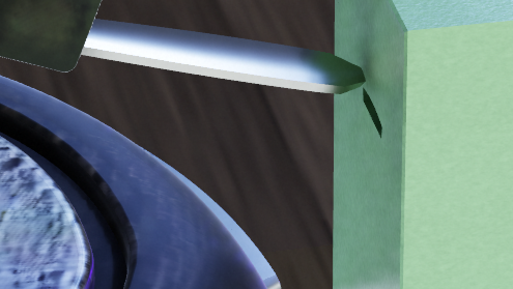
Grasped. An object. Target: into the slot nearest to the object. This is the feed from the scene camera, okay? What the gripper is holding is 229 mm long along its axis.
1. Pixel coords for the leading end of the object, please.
(362, 76)

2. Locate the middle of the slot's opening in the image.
(372, 111)

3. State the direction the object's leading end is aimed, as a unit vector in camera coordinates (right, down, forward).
[0.96, 0.13, 0.26]

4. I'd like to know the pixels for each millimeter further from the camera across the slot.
0.9

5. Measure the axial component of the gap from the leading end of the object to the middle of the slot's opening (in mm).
1.0

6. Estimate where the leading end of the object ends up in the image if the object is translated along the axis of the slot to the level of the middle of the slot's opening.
(366, 76)

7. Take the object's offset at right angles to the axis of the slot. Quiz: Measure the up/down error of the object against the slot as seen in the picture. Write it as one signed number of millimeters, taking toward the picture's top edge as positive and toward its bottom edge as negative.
+7.8 mm

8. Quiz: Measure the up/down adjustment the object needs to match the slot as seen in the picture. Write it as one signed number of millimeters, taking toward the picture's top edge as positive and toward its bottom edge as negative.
-7.8 mm

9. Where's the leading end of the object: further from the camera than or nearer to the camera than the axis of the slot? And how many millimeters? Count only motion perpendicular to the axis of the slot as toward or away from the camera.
2.6 mm further

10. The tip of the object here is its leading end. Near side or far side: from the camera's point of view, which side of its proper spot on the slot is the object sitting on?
Far side

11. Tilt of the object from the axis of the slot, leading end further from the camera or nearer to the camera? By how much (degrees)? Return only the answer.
6 degrees further

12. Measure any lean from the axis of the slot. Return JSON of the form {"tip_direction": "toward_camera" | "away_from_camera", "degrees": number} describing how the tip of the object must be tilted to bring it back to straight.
{"tip_direction": "toward_camera", "degrees": 6}

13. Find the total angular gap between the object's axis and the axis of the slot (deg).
15
